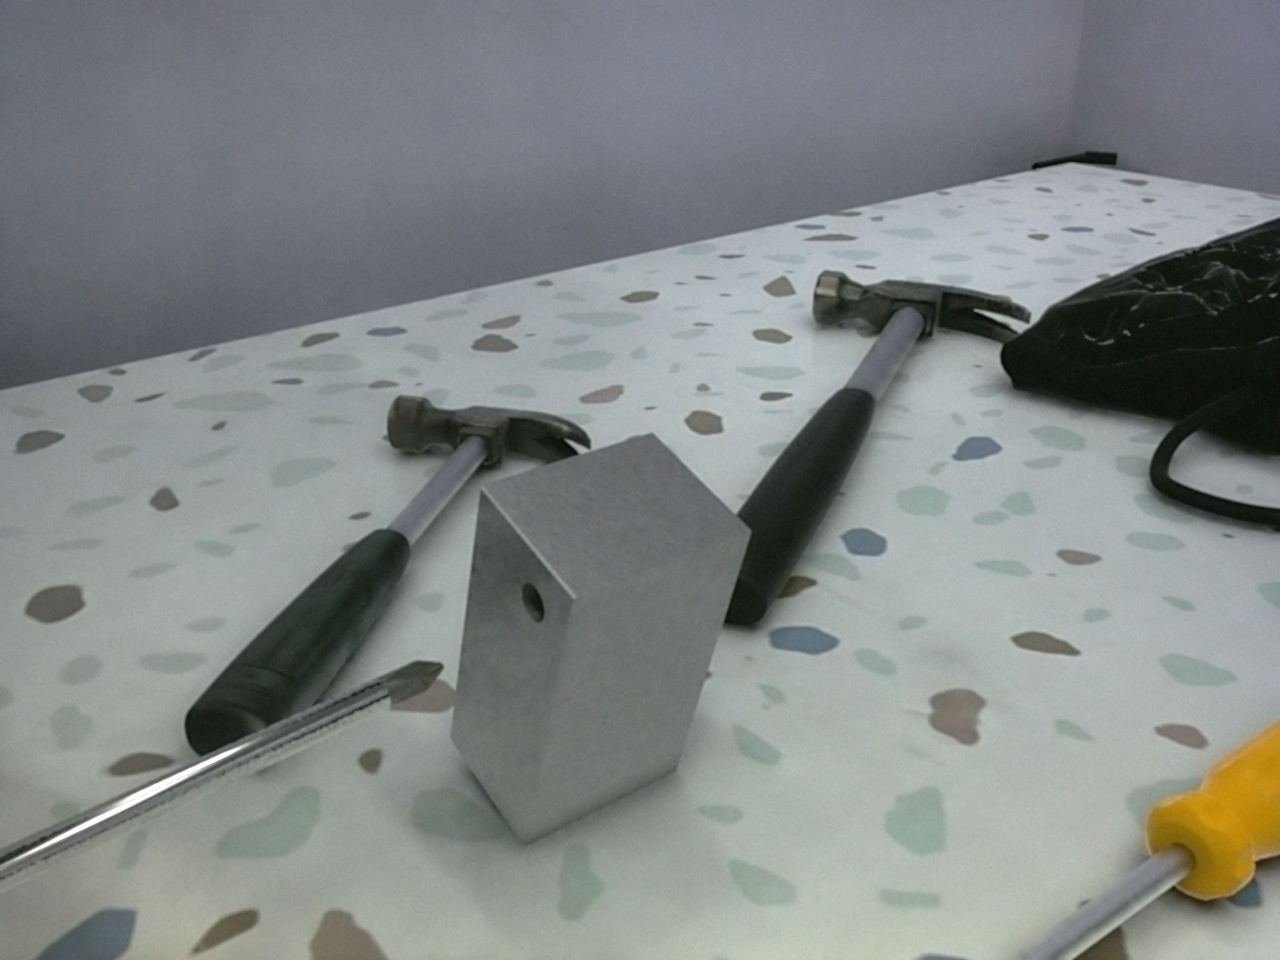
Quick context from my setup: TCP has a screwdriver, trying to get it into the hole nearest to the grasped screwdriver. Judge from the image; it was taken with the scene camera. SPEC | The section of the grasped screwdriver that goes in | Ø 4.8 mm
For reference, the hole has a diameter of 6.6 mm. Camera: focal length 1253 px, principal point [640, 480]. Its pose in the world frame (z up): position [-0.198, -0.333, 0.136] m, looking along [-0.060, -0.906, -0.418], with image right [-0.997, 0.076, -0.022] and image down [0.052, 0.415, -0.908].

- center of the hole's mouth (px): [533, 602]
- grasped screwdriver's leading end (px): [441, 665]
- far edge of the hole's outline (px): [524, 606]
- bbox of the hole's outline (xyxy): [521, 582, 544, 622]
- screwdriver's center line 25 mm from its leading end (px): [289, 736]
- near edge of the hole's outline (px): [541, 599]
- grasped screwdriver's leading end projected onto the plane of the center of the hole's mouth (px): [537, 628]
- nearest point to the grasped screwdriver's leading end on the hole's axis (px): [436, 639]

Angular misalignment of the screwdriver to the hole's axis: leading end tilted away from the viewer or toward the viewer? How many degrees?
5° away

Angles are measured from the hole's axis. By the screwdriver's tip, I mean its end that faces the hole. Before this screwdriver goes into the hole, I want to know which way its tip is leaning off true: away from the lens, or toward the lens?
Away from the lens

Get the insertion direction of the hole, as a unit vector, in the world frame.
[-0.84, -0.54, 0.00]

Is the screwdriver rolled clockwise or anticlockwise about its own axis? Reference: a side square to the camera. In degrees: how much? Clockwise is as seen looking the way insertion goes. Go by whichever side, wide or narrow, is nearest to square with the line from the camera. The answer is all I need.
35° anticlockwise

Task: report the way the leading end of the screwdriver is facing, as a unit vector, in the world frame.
[-0.78, -0.62, -0.01]

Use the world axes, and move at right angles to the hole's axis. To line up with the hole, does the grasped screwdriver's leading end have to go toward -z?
no

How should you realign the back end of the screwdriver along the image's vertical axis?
Tilt it up

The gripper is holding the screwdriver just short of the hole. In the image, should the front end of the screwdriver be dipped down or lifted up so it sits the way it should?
down

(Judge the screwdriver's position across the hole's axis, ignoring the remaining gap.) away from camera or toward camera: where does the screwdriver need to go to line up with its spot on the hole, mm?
toward camera, 1.6 mm

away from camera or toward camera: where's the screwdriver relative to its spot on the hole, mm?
away from camera, 1.6 mm
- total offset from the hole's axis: 4.3 mm
